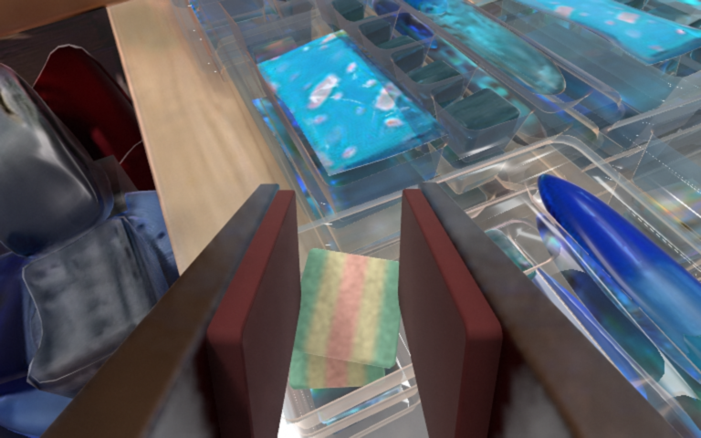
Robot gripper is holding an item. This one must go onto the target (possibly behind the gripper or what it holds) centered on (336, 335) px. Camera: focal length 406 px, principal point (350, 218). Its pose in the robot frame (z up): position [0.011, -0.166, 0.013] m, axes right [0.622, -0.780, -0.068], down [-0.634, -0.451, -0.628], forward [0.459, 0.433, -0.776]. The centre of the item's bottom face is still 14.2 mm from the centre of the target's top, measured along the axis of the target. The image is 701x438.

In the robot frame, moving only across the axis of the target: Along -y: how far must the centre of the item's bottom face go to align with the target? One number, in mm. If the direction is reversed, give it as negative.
-3.0

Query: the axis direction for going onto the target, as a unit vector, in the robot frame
[0.00, 0.00, -1.00]

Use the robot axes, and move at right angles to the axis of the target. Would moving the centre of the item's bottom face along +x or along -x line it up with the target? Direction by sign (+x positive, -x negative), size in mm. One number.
-2.4

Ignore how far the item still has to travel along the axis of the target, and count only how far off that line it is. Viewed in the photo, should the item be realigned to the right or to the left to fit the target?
Left

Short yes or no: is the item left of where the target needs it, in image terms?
No

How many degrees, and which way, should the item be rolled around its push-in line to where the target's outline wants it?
12° counterclockwise.

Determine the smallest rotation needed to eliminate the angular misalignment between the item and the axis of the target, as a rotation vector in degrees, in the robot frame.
[-6, 0, 0]

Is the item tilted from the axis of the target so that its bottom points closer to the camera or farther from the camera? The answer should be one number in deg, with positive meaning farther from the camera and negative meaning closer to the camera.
5

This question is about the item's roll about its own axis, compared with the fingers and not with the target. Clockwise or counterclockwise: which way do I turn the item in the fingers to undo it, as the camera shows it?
counterclockwise

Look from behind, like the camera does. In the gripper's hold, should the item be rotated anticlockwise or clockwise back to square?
It should be rotated anticlockwise by 11 degrees.

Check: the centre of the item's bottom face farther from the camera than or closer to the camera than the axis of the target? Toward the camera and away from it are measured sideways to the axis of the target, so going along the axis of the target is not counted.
closer

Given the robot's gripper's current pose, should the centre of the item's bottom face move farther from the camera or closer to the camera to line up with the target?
farther

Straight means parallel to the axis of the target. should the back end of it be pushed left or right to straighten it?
left

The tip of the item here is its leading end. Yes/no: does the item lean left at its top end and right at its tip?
no
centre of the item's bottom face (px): (348, 306)
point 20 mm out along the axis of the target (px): (326, 293)
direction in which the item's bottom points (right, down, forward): [-0.01, 0.58, 0.82]
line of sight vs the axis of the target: 24 degrees
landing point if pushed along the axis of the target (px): (353, 335)
